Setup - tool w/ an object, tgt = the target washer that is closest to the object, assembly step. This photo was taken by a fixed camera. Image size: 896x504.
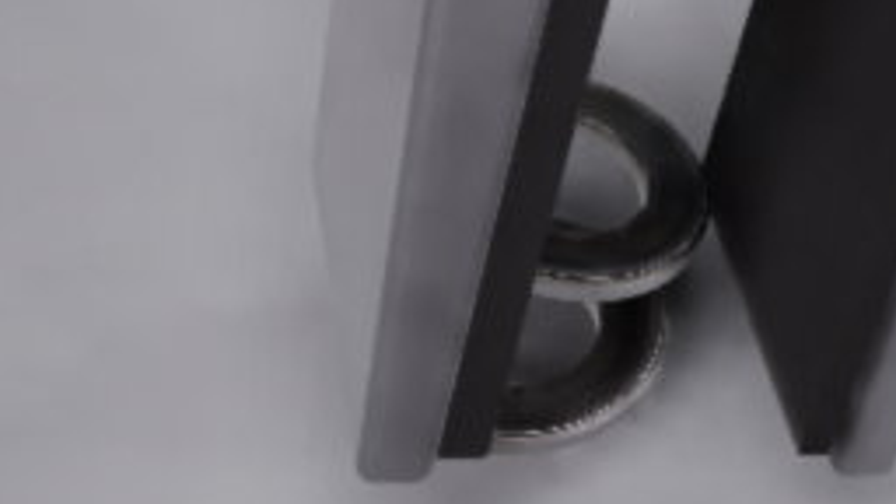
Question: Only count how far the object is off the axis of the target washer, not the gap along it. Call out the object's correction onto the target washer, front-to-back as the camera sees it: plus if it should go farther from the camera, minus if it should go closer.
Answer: -7.8 mm

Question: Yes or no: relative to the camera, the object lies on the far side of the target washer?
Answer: Yes

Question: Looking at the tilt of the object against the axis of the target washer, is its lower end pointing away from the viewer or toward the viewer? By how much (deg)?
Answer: 0°

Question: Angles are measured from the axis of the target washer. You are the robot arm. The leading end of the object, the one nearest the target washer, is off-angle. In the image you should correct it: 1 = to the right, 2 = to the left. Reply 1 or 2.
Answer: 1

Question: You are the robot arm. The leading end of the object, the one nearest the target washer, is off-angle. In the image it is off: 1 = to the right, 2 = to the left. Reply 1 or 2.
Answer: 2
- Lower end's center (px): (564, 192)
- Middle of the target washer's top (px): (519, 319)
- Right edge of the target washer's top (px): (669, 323)
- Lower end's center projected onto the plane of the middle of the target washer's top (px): (562, 234)
